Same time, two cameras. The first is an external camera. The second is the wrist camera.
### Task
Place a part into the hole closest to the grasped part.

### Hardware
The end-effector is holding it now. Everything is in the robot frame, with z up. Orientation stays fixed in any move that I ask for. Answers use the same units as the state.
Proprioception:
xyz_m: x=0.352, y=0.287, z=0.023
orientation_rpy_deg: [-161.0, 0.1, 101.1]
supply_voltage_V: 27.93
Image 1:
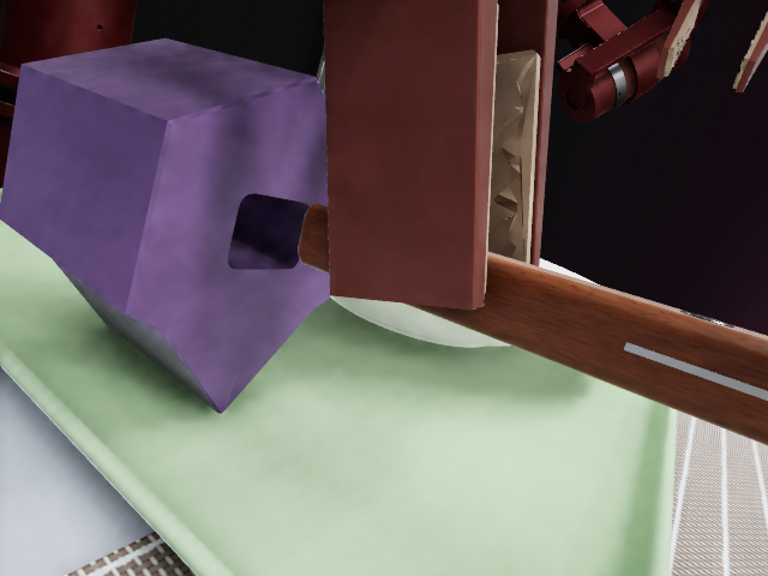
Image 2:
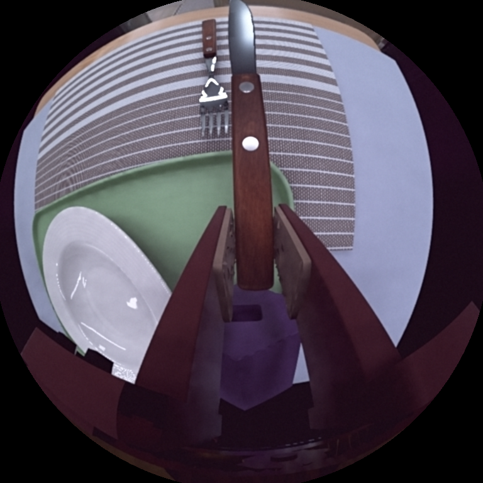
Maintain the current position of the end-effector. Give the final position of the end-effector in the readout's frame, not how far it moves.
x=0.352, y=0.287, z=0.023

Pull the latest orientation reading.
[-161.0, 0.1, 101.1]
